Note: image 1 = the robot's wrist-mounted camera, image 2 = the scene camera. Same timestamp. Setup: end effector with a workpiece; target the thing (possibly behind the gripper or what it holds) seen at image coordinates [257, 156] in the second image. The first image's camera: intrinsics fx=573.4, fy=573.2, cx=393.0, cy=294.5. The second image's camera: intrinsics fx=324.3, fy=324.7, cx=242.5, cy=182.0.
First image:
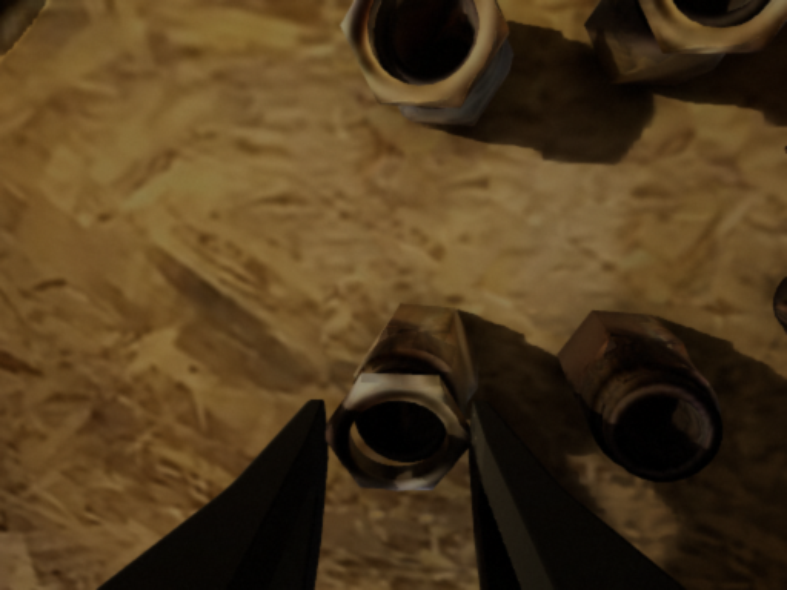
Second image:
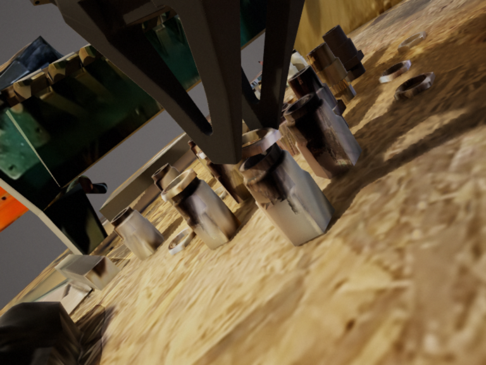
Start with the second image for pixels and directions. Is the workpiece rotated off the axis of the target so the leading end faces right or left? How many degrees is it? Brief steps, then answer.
Leading end at (250, 147)
10 mm back along its center line: (242, 127)
If it were straight, that would be at (237, 129)
The difference has a component of 5.6 px right
At about 2.29 px/mm, that's 5.6 / 2.29 = 2.4 mm
Its rear end leans asin(2.4 / 10) = 14° that way, so its leading end points left
So: Left, 14 degrees
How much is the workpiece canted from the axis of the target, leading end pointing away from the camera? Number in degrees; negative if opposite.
3
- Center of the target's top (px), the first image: (403, 416)
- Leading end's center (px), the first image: (398, 428)
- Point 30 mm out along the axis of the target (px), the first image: (377, 497)
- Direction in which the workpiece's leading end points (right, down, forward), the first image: [0.02, -0.43, 0.90]
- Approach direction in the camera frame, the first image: [0.15, -0.22, 0.96]
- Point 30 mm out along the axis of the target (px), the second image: (216, 102)
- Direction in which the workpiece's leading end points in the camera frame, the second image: [0.37, 0.86, 0.36]
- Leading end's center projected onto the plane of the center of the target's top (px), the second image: (257, 156)
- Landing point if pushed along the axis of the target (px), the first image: (402, 417)
